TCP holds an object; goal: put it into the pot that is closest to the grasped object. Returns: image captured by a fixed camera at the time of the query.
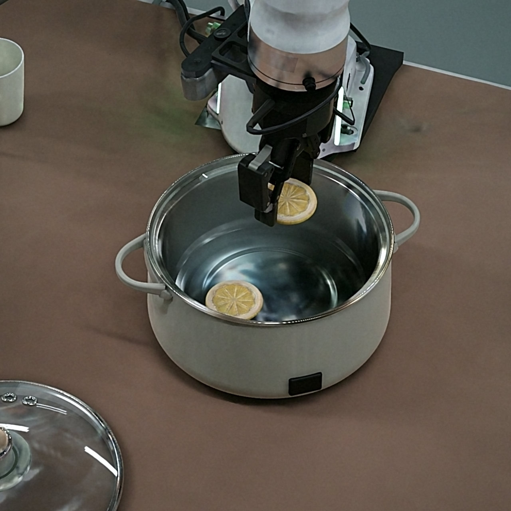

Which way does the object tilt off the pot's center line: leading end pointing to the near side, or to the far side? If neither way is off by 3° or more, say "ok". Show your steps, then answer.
Leading end at (285, 202)
10 mm back along its center line: (286, 195)
If it were straight, that would be at (286, 194)
The difference has a component of 0.5 px to the near side
At about 0.69 px/mm, that's 0.5 / 0.69 = 0.7 mm
Its back end leans asin(0.7 / 10) = 4° that way, so its leading end points to the far side
Answer: Far side
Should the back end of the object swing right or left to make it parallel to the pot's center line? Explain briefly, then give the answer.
Leading end at (285, 202)
10 mm back along its center line: (286, 195)
If it were straight, that would be at (286, 194)
The difference has a component of 0.6 px right
At about 1.02 px/mm, that's 0.6 / 1.02 = 0.6 mm
Its back end leans asin(0.6 / 10) = 3° that way, so its leading end points left
Answer: Left
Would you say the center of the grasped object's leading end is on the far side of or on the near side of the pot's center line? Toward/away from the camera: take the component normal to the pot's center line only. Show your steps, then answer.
Leading end at (285, 202), pot at (269, 240)
Gap along the axis ≈ 35.6 mm
Pushed straight in, it lands at (285, 228)
Its miss has a component of 12.9 px to the far side
Scale that way ≈ 0.7 px/mm
Offset = 12.9 / 0.7 = 18.4 mm
Answer: Far side
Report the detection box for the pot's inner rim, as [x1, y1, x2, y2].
[159, 167, 379, 321]
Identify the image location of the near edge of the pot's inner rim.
(267, 321)
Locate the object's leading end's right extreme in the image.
(316, 204)
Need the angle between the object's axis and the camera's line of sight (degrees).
43°
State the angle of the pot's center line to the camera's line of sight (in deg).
46°
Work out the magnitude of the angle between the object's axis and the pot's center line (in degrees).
5°
